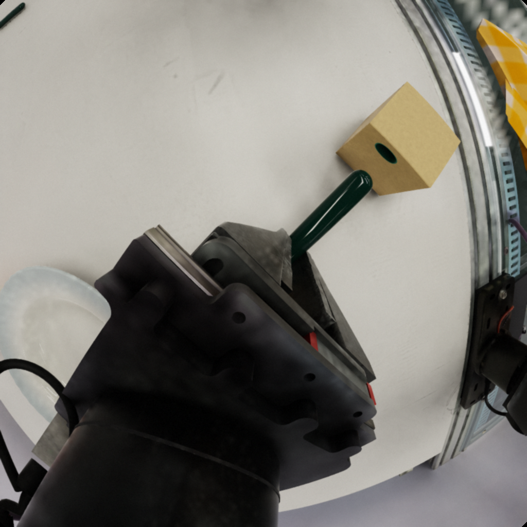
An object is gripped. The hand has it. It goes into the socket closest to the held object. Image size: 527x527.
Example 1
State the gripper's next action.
Tilt the object's rear end 5.2° right, pivoting on its leading end. Move the object 3.0 mm farther from the camera. Then push it straight in.
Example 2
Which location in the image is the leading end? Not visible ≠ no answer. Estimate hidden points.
(368, 174)
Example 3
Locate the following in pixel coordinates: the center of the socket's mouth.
(385, 153)
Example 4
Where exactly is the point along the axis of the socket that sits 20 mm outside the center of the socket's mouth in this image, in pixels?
(366, 176)
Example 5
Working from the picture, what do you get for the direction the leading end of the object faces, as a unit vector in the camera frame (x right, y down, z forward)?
[0.71, -0.69, -0.15]
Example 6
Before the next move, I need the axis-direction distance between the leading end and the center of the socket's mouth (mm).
20.0
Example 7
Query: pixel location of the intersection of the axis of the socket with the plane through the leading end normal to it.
(366, 176)
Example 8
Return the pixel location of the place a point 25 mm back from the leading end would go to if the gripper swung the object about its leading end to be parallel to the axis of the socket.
(340, 207)
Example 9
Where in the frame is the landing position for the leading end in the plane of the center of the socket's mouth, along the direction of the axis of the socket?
(387, 151)
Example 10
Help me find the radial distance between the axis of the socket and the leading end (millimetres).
3.0
